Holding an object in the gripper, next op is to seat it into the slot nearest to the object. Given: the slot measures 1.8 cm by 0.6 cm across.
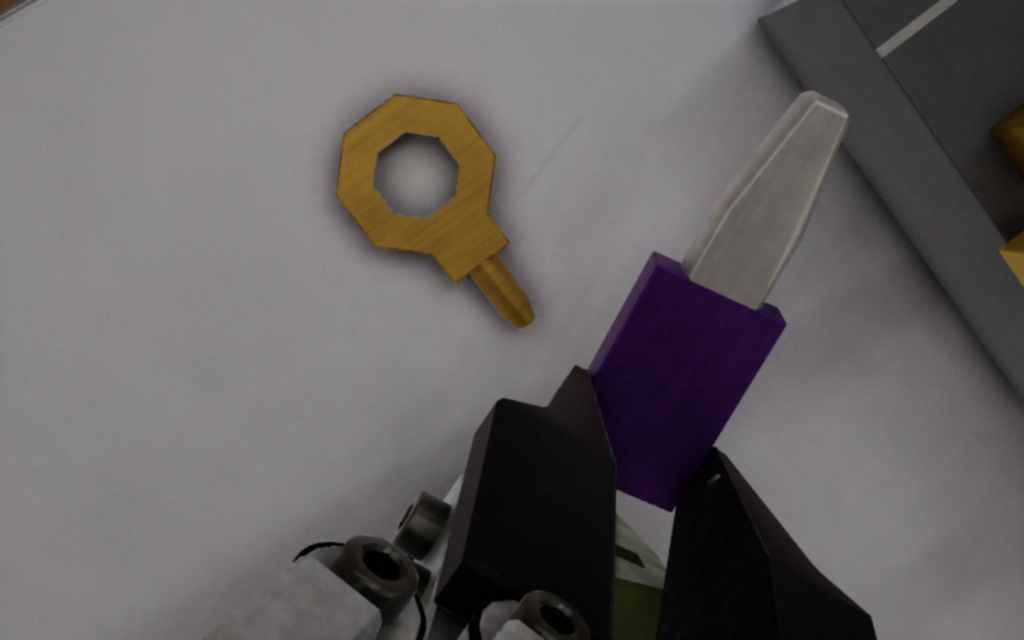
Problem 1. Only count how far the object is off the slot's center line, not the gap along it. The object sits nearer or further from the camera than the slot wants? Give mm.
Nearer, 4.1 mm.
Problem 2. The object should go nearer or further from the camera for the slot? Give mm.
Further, 4.1 mm.
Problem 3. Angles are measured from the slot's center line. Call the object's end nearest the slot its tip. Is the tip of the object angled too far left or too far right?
Too far left
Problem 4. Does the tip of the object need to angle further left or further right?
Further right
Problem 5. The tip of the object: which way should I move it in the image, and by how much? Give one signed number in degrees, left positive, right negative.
-4°
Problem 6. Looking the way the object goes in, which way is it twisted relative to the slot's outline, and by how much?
Counterclockwise, 3°
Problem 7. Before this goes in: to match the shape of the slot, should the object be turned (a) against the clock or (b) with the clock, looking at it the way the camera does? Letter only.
b
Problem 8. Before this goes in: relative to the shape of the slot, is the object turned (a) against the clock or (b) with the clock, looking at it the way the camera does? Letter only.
a
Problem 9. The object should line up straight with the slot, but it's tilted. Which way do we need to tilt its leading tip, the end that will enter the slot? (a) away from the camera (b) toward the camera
b
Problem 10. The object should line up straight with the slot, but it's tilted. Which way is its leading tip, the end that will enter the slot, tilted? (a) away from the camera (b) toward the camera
a
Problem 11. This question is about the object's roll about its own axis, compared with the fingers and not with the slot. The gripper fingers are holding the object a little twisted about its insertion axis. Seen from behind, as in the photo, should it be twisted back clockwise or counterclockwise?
Clockwise
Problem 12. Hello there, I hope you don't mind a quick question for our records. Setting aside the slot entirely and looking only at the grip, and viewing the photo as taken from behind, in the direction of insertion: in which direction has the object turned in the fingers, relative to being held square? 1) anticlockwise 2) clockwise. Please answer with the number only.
1
